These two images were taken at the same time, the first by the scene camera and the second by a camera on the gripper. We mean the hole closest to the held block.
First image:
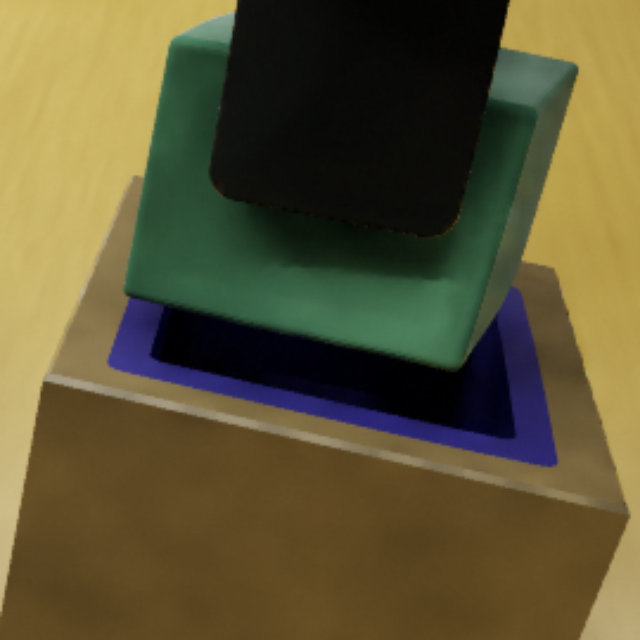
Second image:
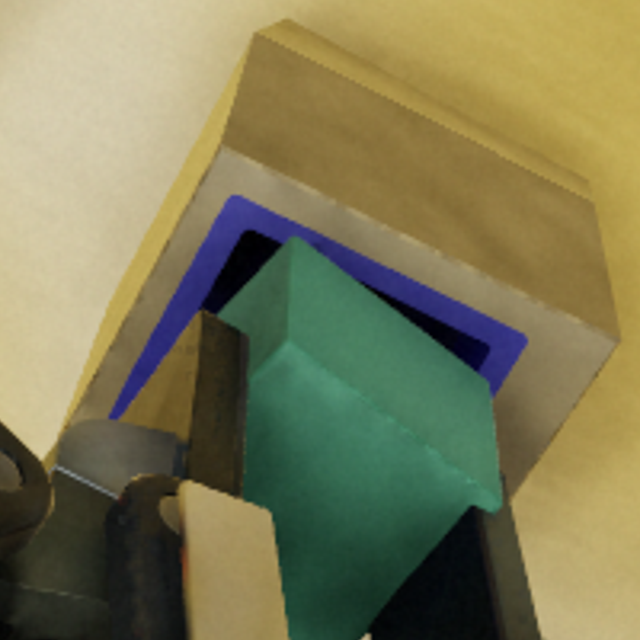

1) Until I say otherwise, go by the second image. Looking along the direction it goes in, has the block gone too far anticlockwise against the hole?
No

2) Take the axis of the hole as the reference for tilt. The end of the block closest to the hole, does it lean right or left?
It leans left.

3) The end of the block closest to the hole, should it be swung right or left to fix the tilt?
It should be swung right.

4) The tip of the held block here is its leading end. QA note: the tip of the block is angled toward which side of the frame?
Left

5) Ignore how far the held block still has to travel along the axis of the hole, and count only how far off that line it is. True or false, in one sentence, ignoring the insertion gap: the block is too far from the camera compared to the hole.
False, it is not too far from the camera.

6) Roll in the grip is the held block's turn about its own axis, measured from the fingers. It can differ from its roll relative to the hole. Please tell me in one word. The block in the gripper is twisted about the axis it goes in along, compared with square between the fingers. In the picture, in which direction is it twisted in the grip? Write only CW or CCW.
CW

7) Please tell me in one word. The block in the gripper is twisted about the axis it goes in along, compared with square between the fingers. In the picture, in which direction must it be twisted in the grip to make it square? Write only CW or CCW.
CCW
